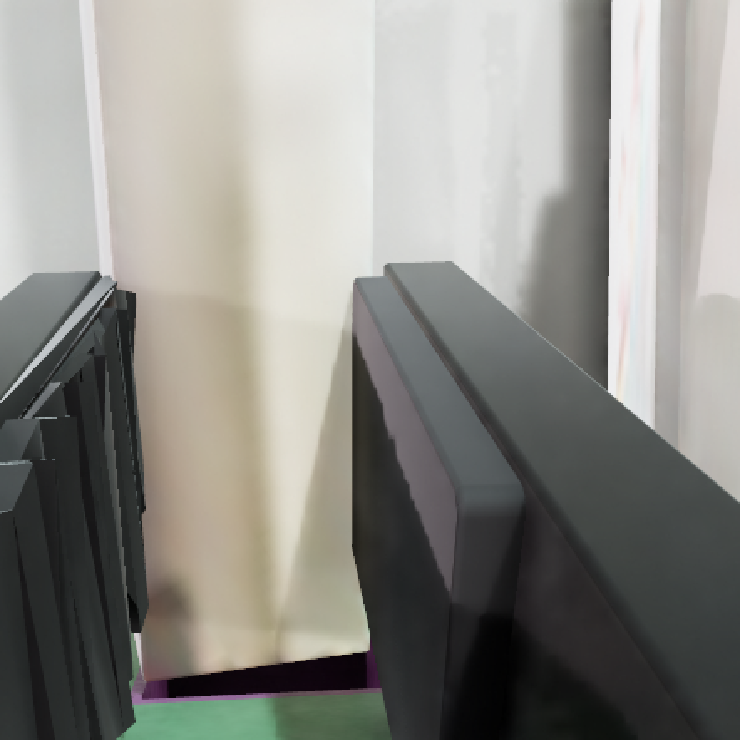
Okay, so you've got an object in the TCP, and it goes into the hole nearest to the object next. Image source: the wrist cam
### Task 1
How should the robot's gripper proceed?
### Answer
Swing the object's back end 10° away from the camera, pivoting on its leading end. Twist it 12° clockwise, as seen from its back end. Shift the object 3 mm right. Then push it straight in.
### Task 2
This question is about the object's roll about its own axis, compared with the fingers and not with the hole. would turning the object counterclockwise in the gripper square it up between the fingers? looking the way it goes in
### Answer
no
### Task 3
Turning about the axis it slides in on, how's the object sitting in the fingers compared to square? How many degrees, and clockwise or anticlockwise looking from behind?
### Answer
13 degrees anticlockwise
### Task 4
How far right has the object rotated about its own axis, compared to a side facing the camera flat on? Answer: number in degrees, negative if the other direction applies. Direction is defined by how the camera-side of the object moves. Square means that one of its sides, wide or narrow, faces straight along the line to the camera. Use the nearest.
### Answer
11
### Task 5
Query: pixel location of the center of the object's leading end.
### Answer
[237, 619]
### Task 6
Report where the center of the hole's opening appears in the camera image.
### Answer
[267, 653]
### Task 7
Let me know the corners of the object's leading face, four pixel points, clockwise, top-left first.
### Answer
[124, 591], [308, 570], [371, 652], [143, 684]
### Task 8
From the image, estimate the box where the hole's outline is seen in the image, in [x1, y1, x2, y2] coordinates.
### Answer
[140, 618, 401, 699]
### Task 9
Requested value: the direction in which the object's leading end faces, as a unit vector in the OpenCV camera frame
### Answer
[0.03, 0.96, 0.28]
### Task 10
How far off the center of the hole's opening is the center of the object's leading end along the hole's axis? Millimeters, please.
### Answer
4 mm
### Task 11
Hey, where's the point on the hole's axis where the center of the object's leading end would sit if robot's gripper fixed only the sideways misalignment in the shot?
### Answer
[266, 616]
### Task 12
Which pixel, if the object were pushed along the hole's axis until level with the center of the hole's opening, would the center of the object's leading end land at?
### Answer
[239, 656]
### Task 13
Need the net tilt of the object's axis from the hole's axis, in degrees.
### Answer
10
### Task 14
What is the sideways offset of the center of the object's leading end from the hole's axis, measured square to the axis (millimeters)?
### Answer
3
